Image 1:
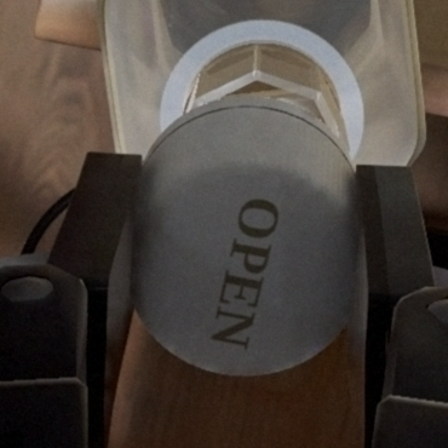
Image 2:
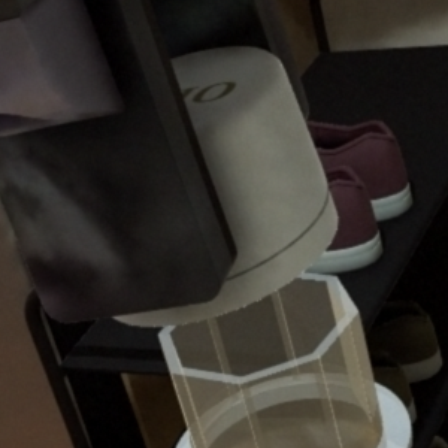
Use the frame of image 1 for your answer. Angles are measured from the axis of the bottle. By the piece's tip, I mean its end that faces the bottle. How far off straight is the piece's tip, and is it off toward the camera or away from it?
6°, toward the camera

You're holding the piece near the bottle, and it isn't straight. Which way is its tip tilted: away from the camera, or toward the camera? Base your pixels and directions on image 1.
toward

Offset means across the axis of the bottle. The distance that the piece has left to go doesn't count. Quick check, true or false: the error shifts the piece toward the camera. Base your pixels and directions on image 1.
False

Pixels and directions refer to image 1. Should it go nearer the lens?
Yes

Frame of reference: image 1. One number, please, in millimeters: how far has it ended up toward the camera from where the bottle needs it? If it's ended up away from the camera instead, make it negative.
-3 mm

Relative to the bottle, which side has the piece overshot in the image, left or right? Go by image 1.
Left
